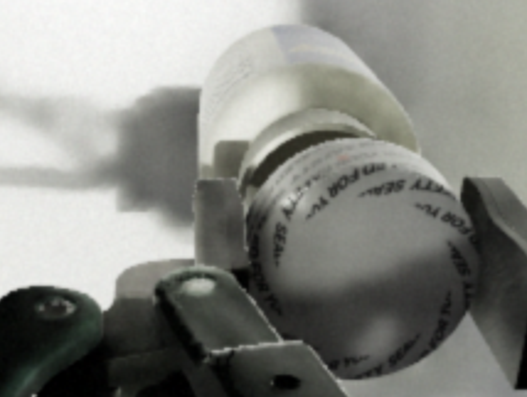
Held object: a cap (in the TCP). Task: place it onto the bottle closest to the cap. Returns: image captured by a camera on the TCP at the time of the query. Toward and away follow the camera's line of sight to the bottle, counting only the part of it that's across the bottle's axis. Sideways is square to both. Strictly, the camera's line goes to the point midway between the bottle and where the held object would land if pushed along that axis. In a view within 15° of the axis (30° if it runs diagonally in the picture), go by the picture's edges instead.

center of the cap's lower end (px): (347, 235)
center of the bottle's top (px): (324, 209)
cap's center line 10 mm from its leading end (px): (357, 259)
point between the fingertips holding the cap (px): (347, 224)
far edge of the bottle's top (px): (354, 285)
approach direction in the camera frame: [0.00, -0.22, 0.97]
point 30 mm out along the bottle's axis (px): (348, 271)
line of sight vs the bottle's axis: 20°
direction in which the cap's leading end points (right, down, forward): [-0.02, -0.29, 0.96]
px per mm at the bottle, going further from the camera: 5.1
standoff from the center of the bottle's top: 6.6 mm
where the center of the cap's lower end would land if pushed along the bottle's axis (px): (342, 223)
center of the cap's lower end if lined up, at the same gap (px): (329, 221)

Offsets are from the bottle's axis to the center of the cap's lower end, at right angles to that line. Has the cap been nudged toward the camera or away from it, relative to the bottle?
Away from it

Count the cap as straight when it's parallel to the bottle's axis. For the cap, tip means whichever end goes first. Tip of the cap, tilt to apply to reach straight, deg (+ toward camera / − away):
-4°

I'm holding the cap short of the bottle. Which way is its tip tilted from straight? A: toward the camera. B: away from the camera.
A
